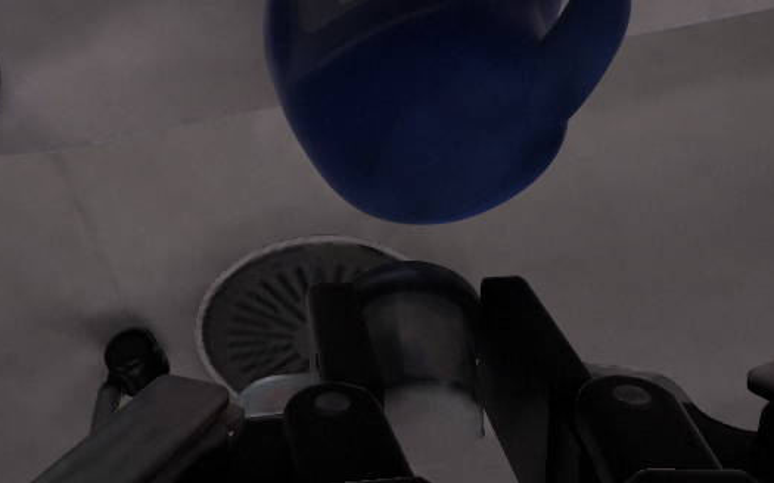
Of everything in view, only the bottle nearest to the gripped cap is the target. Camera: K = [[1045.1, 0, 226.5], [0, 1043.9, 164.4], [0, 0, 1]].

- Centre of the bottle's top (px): x=441, y=167
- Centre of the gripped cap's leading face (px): x=405, y=319
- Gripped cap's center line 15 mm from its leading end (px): x=414, y=383
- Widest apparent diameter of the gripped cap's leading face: 156 px
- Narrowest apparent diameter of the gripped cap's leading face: 116 px
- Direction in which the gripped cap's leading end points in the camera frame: [0.05, -0.55, 0.83]
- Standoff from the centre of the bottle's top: 22.8 mm
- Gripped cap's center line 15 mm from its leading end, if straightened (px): x=412, y=386
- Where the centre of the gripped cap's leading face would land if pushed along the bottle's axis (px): x=395, y=233
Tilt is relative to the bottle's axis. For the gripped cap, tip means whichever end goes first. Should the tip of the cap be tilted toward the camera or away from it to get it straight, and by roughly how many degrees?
Toward the camera, 2°
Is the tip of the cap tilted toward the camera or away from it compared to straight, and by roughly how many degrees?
Away from the camera, 2°
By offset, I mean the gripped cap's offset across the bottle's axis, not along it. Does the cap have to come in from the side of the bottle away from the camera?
Yes
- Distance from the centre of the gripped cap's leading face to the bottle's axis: 16.8 mm
